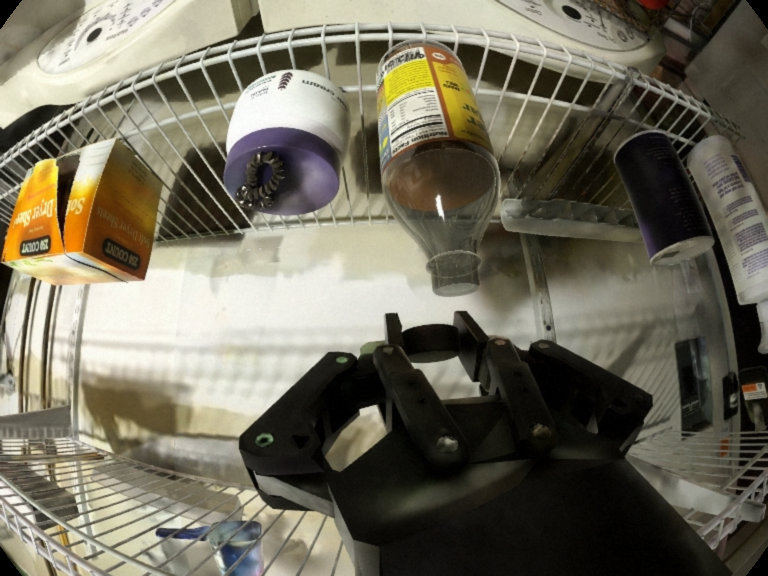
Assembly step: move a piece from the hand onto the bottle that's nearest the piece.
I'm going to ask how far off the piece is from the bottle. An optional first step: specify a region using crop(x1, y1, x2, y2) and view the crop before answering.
crop(350, 210, 540, 400)
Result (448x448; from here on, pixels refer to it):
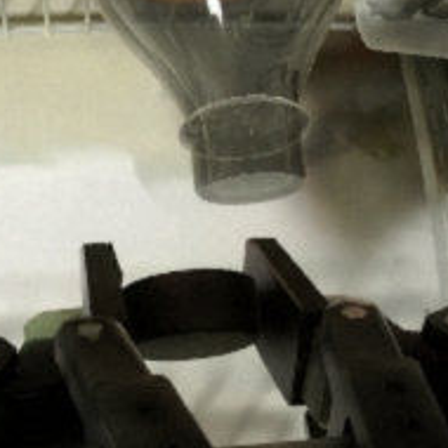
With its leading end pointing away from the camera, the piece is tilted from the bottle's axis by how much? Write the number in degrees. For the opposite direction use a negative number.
+7
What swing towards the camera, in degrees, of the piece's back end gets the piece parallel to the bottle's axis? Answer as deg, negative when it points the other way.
-7
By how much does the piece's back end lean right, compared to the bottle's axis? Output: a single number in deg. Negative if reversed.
+2
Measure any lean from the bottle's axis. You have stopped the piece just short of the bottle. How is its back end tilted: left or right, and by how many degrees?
Right, 2°
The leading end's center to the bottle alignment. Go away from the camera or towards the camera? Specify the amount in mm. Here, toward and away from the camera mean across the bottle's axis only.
6.9 mm towards
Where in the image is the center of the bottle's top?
[251, 190]
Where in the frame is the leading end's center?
[186, 290]
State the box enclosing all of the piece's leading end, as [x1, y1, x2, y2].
[117, 267, 255, 309]
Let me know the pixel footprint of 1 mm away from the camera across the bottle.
1.4
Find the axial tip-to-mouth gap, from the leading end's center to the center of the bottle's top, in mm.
19.1
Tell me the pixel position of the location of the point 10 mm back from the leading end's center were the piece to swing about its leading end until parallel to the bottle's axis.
[189, 336]
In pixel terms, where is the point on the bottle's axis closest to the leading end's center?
[259, 278]
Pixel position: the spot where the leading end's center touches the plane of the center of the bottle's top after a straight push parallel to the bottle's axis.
[180, 205]
